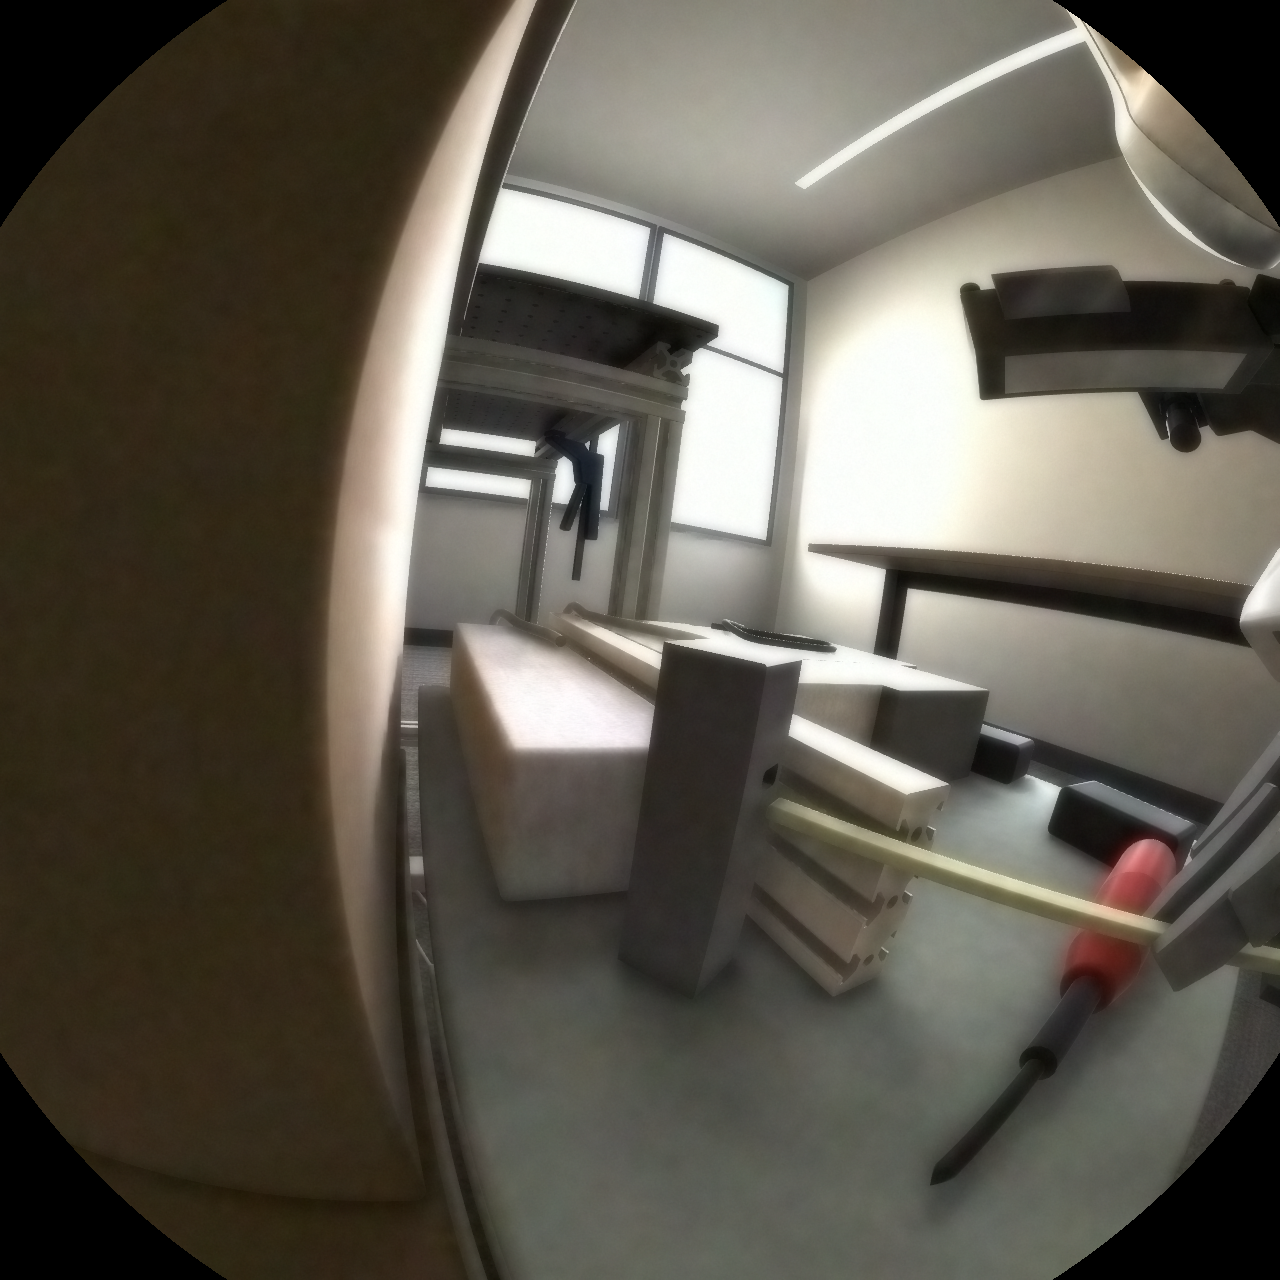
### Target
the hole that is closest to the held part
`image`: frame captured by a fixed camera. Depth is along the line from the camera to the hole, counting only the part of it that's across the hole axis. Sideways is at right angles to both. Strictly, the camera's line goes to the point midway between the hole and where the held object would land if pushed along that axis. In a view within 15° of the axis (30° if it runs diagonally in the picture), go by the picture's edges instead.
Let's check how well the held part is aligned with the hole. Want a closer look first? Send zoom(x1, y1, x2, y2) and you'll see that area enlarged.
zoom(720, 750, 880, 910)
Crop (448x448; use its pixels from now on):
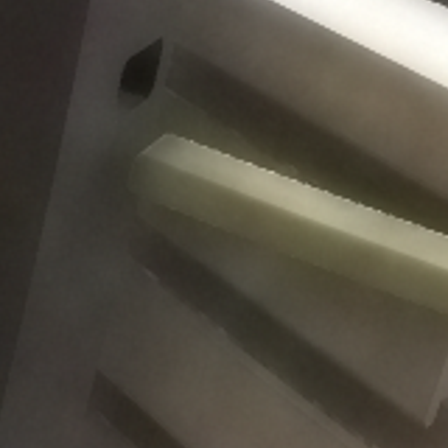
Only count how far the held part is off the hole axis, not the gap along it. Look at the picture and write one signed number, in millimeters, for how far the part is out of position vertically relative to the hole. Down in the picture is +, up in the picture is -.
+7 mm
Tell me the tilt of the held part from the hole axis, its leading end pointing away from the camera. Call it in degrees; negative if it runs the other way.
0
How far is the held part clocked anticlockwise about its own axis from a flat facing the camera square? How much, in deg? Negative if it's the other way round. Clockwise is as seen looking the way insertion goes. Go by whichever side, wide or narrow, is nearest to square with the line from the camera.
26
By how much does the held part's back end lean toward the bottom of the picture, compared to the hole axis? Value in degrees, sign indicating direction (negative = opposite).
3
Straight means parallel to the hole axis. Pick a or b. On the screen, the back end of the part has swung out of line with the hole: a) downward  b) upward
a
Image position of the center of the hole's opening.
[138, 78]
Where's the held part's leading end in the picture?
[144, 159]
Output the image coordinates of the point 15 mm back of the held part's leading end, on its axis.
[291, 216]
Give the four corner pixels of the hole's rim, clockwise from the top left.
[124, 61], [165, 34], [152, 94], [110, 125]
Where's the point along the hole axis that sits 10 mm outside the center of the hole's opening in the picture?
[237, 109]
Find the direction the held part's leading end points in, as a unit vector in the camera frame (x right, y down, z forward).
[-0.78, -0.23, 0.58]
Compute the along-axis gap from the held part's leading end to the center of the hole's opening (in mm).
3
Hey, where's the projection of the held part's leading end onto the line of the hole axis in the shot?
[165, 87]
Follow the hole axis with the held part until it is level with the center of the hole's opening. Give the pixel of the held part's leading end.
[117, 150]
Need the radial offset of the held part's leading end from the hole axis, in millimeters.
7
